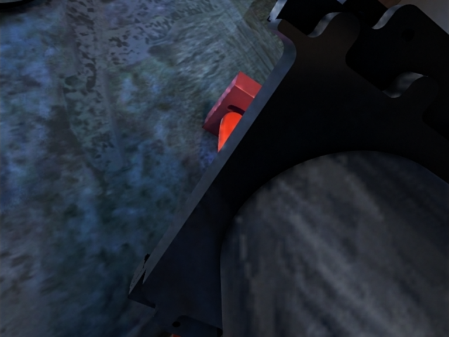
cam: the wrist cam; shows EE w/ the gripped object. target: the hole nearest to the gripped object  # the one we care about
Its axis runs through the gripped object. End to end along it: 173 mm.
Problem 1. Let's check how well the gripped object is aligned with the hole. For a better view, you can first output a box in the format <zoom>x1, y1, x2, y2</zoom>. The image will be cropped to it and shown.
<zoom>170, 70, 270, 170</zoom>
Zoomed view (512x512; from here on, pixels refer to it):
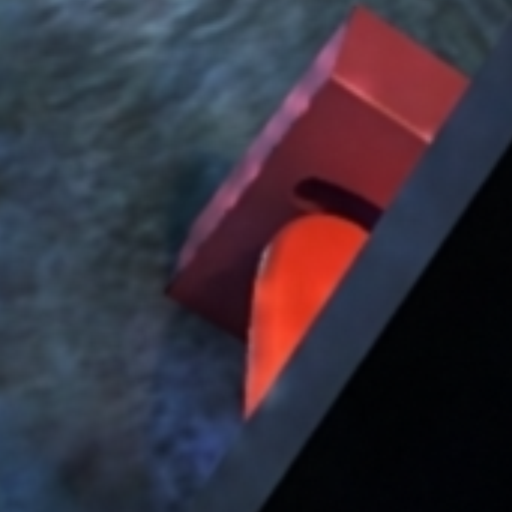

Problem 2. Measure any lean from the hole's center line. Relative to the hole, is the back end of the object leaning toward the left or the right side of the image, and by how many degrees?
Toward the right side, 5.2 degrees

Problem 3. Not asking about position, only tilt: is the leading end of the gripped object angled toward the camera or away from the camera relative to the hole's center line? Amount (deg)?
Away, 2.0°

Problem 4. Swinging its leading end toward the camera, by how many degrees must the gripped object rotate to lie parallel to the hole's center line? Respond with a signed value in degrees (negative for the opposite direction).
2.0

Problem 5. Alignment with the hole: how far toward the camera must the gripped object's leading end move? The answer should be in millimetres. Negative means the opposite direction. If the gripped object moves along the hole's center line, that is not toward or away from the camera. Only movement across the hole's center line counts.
2.2

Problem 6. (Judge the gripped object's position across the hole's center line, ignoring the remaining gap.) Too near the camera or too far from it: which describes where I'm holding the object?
Too far from it.

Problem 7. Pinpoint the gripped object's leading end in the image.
(347, 236)

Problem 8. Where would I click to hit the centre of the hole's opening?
(363, 223)

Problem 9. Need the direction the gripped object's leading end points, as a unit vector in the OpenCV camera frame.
[0.14, -0.73, 0.67]

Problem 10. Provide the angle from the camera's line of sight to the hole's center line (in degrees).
39.1°

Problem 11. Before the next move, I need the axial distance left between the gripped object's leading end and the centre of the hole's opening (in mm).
1.2 mm

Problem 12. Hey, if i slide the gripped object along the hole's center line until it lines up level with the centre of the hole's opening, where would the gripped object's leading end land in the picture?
(349, 231)

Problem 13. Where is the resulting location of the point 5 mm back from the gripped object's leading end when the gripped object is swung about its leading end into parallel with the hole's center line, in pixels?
(340, 257)
